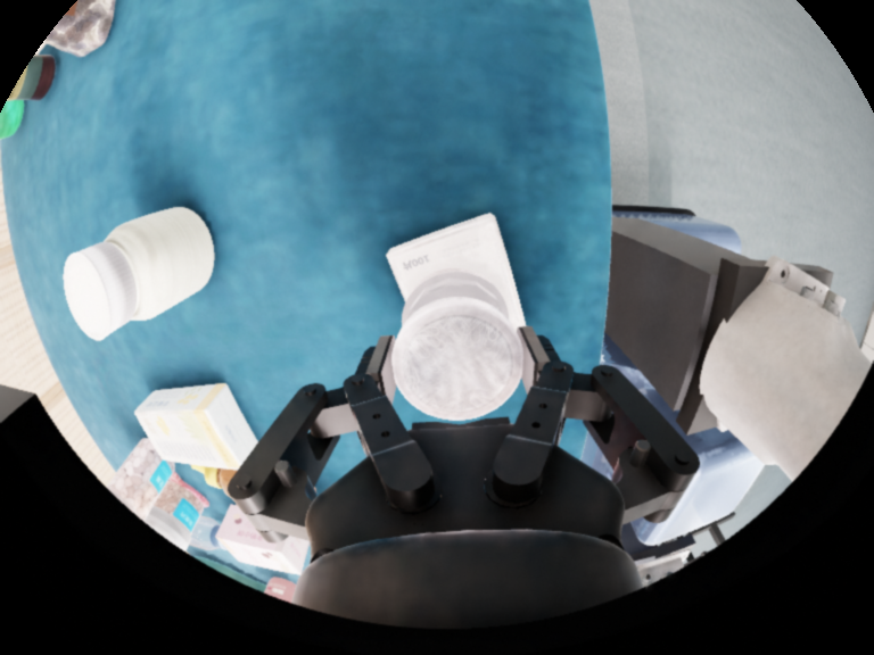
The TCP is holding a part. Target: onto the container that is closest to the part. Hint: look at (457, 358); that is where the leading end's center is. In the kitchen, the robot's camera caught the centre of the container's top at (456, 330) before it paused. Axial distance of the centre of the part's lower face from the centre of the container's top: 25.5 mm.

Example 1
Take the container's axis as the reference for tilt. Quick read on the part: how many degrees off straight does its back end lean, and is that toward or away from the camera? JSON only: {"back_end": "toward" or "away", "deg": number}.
{"back_end": "toward", "deg": 4.5}

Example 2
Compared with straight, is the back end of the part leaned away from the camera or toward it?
Toward the camera

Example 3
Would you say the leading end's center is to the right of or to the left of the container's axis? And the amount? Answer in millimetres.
0.8 mm left

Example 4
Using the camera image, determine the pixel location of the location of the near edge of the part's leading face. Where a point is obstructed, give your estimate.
(451, 297)

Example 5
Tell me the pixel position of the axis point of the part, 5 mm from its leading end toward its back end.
(457, 362)

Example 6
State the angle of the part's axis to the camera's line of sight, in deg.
26.3

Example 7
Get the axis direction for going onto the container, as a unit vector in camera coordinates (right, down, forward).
[0.00, -0.43, 0.90]

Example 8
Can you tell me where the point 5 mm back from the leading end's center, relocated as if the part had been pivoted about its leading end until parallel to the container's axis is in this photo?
(458, 363)

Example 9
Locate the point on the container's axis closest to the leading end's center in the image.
(458, 353)

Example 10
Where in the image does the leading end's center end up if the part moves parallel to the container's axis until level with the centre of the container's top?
(455, 334)
